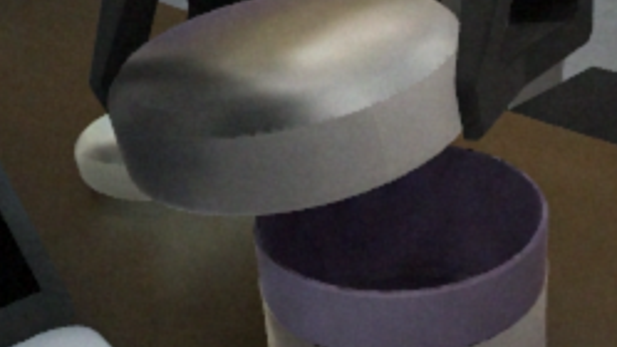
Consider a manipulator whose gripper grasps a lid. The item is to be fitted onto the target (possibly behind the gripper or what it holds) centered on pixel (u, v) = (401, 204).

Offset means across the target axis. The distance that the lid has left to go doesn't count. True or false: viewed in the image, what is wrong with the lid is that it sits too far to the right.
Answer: False

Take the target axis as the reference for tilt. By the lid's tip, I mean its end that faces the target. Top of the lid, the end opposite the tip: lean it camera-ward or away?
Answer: Away

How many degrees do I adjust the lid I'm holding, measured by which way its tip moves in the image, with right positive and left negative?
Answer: -7°

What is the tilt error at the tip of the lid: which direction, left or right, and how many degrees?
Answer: Right, 7°

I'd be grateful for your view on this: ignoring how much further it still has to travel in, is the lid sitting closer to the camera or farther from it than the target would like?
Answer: farther
